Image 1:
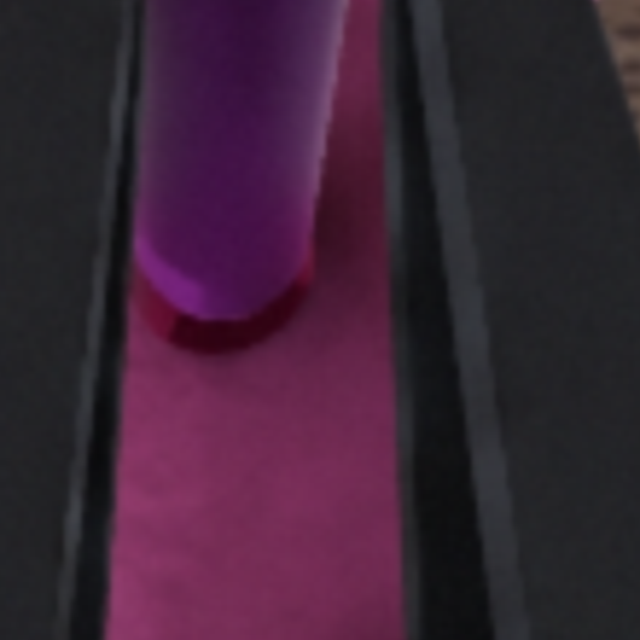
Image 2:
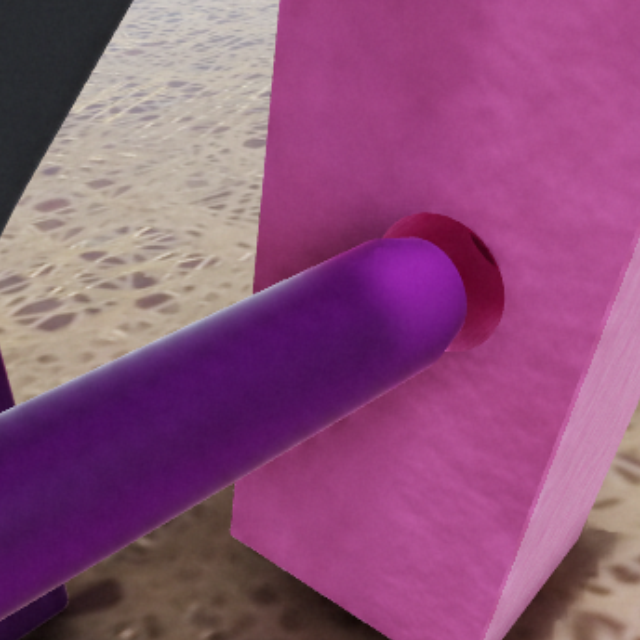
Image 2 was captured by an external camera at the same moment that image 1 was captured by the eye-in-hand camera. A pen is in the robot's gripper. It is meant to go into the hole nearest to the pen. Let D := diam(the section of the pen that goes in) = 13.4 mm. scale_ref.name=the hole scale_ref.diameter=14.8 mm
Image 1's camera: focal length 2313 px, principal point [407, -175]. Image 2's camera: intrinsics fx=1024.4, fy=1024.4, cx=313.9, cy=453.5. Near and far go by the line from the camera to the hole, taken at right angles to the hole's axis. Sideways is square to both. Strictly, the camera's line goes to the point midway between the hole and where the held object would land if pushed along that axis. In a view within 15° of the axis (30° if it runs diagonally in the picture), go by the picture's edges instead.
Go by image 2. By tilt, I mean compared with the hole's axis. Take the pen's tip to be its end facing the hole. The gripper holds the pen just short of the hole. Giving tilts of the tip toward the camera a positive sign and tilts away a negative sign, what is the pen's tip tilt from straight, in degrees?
+6.7°
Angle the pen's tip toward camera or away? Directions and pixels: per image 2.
away
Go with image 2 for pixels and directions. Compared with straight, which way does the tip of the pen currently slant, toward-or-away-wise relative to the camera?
Toward the camera
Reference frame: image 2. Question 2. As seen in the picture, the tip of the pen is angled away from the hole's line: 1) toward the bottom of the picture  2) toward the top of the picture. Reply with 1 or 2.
1
